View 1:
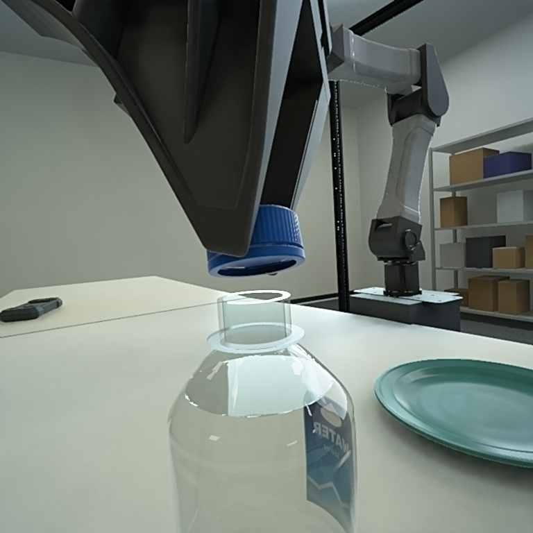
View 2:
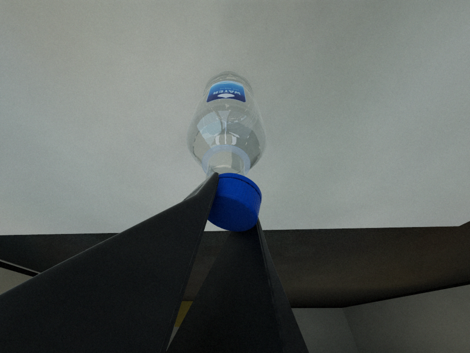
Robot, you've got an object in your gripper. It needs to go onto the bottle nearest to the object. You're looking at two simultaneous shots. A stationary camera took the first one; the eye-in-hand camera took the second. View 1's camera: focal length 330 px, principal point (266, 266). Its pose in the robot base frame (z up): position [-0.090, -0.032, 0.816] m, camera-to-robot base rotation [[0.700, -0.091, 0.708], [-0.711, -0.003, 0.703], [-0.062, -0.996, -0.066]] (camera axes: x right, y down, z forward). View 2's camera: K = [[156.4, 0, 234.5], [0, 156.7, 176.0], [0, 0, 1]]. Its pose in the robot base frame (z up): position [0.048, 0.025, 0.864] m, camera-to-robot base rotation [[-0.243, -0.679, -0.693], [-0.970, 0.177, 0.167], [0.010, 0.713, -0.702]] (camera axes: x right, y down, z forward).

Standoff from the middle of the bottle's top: 10 mm
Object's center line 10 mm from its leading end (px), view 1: (253, 237)

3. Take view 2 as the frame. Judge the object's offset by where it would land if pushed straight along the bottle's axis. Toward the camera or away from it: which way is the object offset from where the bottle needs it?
Away

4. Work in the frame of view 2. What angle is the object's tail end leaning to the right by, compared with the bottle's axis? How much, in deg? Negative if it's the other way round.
-15
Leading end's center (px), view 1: (257, 268)
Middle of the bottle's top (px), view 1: (253, 296)

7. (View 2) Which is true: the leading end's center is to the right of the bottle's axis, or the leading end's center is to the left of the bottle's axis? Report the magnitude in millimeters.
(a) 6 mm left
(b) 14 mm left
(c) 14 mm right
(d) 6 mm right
d

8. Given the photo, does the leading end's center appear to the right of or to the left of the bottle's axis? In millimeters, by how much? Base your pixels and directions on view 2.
6 mm right
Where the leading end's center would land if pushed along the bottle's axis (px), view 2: (234, 181)
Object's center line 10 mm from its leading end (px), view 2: (230, 207)
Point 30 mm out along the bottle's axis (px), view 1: (247, 204)
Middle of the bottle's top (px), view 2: (225, 179)

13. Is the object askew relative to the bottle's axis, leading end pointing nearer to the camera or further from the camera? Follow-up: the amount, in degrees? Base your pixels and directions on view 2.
4° further

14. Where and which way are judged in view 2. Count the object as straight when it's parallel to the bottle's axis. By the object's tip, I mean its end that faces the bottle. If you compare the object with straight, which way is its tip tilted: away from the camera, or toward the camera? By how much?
Away from the camera, 4 degrees
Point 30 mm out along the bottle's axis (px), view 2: (223, 226)
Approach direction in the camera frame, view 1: [0.06, 1.00, 0.07]
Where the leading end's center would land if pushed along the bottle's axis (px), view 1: (259, 298)
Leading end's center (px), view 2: (234, 193)

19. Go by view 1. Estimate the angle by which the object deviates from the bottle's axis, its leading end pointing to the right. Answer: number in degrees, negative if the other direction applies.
4

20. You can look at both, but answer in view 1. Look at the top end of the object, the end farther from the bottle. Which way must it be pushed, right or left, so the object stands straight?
Right

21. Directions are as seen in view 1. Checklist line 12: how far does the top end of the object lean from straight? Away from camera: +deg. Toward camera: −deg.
15°

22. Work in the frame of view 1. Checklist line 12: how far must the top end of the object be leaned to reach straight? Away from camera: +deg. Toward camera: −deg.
-15°
